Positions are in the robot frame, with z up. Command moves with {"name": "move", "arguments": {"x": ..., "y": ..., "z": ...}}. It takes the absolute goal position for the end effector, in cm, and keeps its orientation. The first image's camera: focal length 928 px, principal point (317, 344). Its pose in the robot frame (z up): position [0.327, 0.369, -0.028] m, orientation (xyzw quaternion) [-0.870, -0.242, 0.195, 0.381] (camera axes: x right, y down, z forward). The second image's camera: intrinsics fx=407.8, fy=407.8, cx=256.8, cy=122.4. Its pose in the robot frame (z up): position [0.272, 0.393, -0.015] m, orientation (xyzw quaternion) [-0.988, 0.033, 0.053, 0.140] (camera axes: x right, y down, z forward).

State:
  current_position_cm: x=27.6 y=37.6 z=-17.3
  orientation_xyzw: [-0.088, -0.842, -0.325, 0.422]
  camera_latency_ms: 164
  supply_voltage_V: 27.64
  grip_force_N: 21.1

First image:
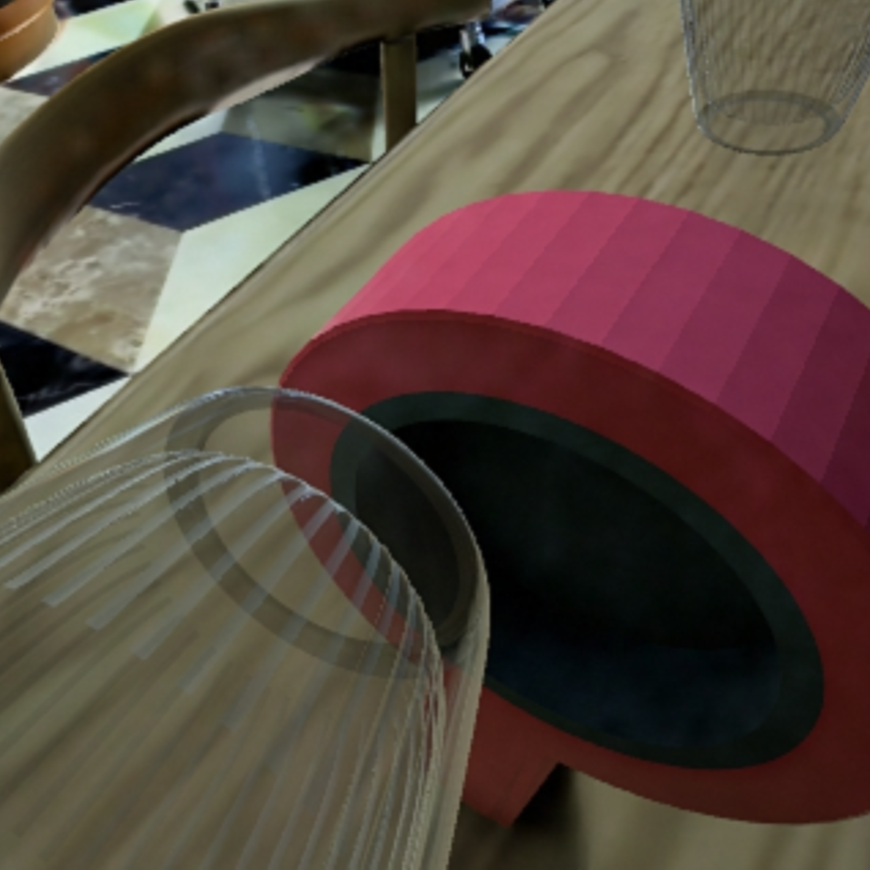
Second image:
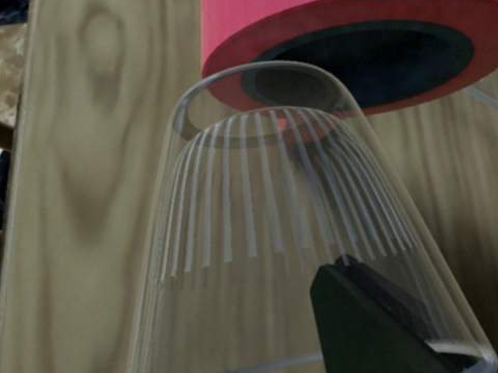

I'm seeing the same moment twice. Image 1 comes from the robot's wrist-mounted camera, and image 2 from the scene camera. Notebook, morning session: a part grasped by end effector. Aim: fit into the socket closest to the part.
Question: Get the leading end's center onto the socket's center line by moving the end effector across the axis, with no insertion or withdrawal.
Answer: {"name": "move", "arguments": {"x": 30.8, "y": 37.6, "z": -18.0}}
